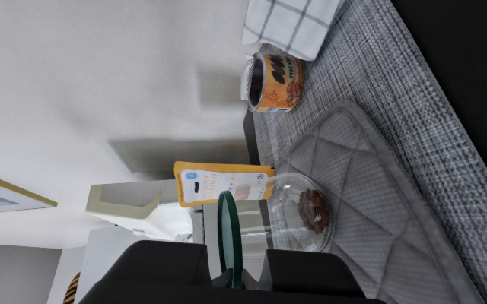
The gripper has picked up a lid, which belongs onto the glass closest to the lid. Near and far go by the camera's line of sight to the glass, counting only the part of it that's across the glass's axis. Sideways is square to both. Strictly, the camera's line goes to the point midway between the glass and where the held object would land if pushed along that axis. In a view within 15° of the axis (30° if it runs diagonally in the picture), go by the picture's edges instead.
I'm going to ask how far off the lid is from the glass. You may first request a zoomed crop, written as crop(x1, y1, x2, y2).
crop(150, 134, 320, 304)
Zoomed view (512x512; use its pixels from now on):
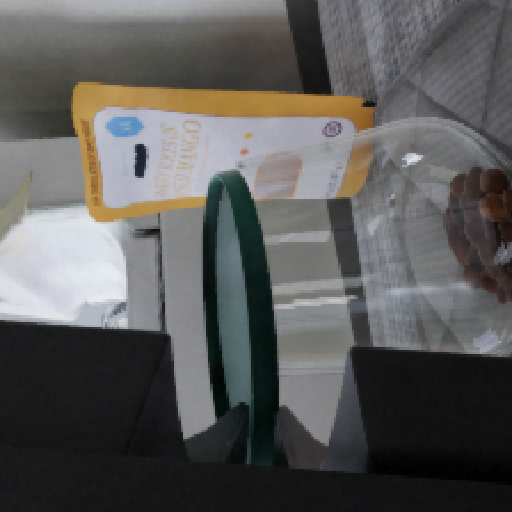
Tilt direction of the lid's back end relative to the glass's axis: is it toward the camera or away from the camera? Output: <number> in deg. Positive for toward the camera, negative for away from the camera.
1
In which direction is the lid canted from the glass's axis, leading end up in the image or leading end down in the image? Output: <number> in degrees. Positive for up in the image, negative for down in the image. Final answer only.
-1
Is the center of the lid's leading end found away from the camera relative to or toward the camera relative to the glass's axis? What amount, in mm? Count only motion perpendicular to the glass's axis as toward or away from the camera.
Unclear from this view: somewhere between 15.0 mm toward and 4.0 mm away. I'd look again from closer, or from another side.
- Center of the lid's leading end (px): [241, 311]
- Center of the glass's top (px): [245, 262]
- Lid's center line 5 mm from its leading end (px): [226, 313]
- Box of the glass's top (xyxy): [227, 160, 270, 379]
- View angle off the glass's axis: 80°
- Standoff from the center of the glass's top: 4.0 mm
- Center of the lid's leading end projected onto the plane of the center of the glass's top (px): [253, 309]
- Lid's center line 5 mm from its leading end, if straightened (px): [225, 313]
